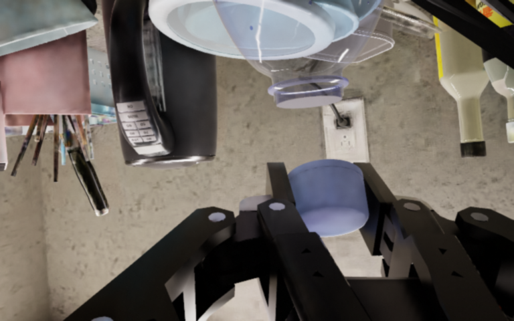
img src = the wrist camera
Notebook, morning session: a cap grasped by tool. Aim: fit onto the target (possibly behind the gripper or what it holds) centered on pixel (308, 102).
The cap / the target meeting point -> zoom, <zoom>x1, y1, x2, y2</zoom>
<zoom>200, 50, 400, 250</zoom>
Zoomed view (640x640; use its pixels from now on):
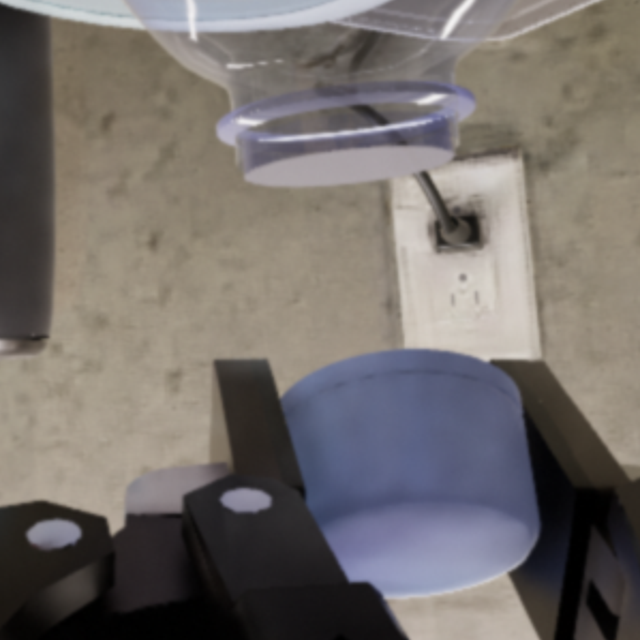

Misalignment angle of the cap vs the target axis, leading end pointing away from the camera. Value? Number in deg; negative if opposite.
30

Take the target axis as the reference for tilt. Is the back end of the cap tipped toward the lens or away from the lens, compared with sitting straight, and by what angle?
Toward the lens, 30°

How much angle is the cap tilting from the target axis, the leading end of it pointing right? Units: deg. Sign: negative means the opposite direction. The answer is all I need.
-1

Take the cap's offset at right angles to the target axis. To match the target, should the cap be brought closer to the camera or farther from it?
Closer
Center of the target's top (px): (347, 168)
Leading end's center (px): (394, 413)
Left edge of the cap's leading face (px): (271, 425)
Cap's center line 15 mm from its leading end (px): (408, 525)
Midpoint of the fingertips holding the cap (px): (370, 426)
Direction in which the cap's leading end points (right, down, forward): [-0.02, -0.85, 0.53]
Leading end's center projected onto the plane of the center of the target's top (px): (373, 173)
